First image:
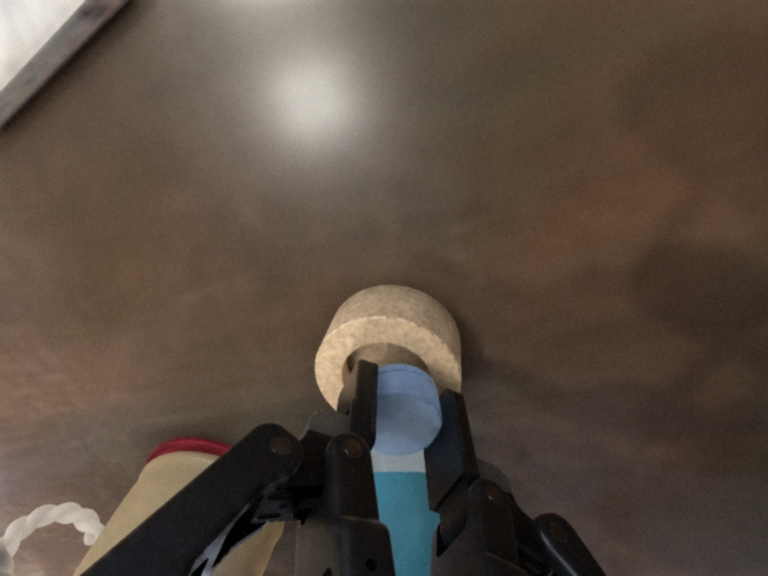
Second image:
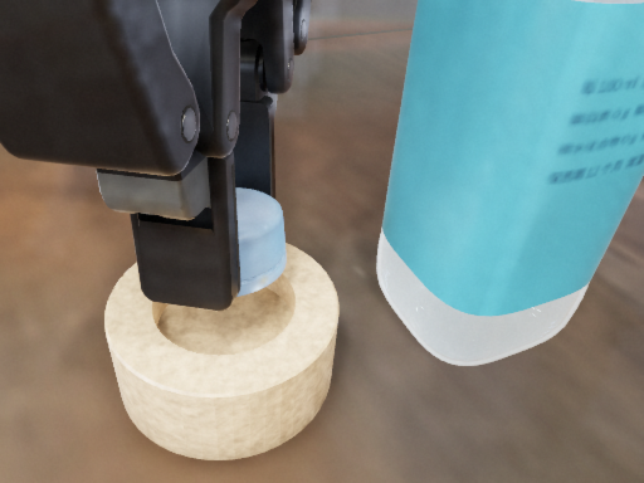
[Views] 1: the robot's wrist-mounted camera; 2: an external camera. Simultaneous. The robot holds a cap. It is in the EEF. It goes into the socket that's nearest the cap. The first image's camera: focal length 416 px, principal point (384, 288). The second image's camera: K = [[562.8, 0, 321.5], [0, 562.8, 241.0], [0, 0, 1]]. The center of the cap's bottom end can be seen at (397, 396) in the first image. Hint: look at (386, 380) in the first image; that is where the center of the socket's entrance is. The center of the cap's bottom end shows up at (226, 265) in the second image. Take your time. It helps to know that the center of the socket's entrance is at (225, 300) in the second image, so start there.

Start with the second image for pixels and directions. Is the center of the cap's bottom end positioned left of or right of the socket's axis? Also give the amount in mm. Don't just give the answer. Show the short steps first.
Leading end at (226, 265), socket at (225, 300)
Gap along the axis ≈ 7.2 mm
Pushed straight in, it lands at (227, 285)
Its miss has a component of 3.2 px right
Scale that way ≈ 3.88 px/mm
Offset = 3.2 / 3.88 = 0.8 mm
Final answer: right, 0.8 mm

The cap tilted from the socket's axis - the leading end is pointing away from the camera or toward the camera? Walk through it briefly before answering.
Leading end at (226, 265)
10 mm back along its center line: (222, 231)
If it were straight, that would be at (224, 234)
The difference has a component of 4.1 px away from the camera
At about 2.46 px/mm, that's 4.1 / 2.46 = 1.7 mm
Its tail end leans asin(1.7 / 10) = 10° that way, so its leading end points toward the camera
Final answer: toward

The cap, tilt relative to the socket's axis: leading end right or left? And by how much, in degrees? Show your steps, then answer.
Leading end at (226, 265)
10 mm back along its center line: (222, 231)
If it were straight, that would be at (224, 234)
The difference has a component of 2.2 px left
At about 4.1 px/mm, that's 2.2 / 4.1 = 0.5 mm
Its tail end leans asin(0.5 / 10) = 3° that way, so its leading end points right
Final answer: right, 3°

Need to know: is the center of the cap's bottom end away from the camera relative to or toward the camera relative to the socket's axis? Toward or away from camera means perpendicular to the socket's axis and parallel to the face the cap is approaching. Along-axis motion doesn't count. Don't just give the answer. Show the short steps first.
The second image: leading end at (226, 265), socket at (225, 300)
The first image: leading end at (397, 396), socket at (386, 380)
Let g be the gap along the axis, d the offset away from the second image's camera, and s the offset to the right in the second image
s ≈ 0.8 mm
In the second image it looks 8.9 mm out along the axis: 0.72 g + 0.7 d = 8.9
In the first image it looks 5.4 mm across the axis (right is positive): 0.99 d + 0.1 s = 5.4
Solving: g = 7.1 mm, d = 5.4 mm
Final answer: away
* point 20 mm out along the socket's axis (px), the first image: (377, 417)
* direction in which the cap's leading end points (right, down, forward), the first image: [-0.02, -0.43, 0.90]
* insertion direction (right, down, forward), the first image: [0.15, -0.46, 0.87]
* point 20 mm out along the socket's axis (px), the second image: (221, 239)
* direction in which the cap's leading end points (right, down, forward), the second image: [0.01, 0.87, 0.49]
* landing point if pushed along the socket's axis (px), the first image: (399, 383)
